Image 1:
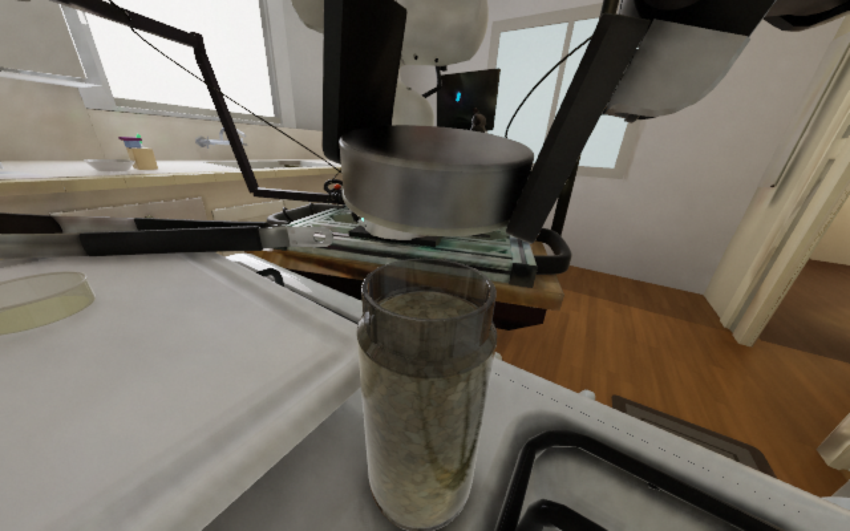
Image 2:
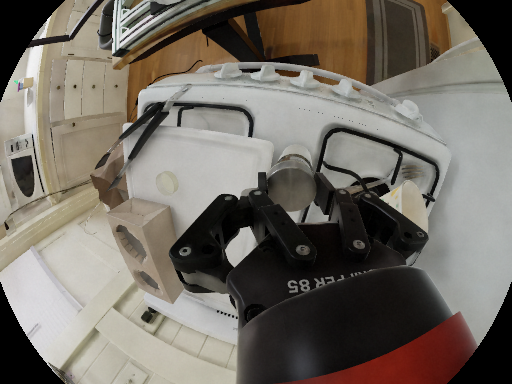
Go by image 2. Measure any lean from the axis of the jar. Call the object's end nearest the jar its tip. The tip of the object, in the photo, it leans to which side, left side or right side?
left

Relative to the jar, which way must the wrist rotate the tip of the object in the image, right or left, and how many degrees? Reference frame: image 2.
Right, 7 degrees

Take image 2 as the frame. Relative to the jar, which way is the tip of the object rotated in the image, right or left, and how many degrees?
Left, 7 degrees

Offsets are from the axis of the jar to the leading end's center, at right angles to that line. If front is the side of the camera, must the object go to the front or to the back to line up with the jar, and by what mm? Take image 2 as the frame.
To the back, 2 mm.

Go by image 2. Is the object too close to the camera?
Yes.

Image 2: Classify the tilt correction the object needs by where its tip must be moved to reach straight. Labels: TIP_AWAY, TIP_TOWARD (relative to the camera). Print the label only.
TIP_AWAY

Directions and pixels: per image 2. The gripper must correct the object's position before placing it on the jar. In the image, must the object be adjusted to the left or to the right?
To the right

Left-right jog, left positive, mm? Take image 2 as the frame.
-1 mm

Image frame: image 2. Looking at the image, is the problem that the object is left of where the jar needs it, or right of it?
It's left of it.
